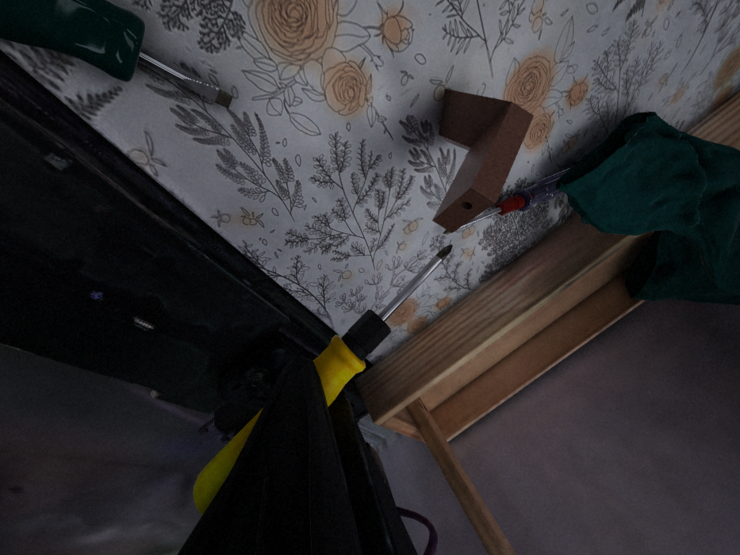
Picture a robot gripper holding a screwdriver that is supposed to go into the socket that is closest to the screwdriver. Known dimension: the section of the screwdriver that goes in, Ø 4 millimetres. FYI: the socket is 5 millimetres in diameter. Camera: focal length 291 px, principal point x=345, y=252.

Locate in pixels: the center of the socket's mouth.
x=466, y=205
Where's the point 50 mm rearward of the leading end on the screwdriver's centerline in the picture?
x=373, y=326
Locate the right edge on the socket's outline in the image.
x=472, y=207
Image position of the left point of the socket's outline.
x=461, y=203
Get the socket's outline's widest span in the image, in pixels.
11 px
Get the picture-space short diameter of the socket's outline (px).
7 px
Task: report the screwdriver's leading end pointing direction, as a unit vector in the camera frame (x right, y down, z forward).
[0.71, -0.70, 0.11]
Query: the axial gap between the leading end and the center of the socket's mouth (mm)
22 mm
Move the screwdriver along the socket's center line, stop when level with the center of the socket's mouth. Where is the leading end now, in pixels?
x=468, y=209
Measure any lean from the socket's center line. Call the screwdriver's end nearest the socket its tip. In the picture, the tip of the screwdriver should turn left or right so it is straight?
left
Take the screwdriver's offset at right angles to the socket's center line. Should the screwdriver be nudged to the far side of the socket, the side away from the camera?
No
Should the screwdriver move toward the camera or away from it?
toward
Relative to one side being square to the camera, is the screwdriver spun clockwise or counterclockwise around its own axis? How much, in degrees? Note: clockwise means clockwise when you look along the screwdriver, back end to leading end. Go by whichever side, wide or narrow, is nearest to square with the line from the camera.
Hard to tell from this view: somewhere between 26.0 degrees clockwise and 15.0 degrees counterclockwise. A closer look or another angle would help.
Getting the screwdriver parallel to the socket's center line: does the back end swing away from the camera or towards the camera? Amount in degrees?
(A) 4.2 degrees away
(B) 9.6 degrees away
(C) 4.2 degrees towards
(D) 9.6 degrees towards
D
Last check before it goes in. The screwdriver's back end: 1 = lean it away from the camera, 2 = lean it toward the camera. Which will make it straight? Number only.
2
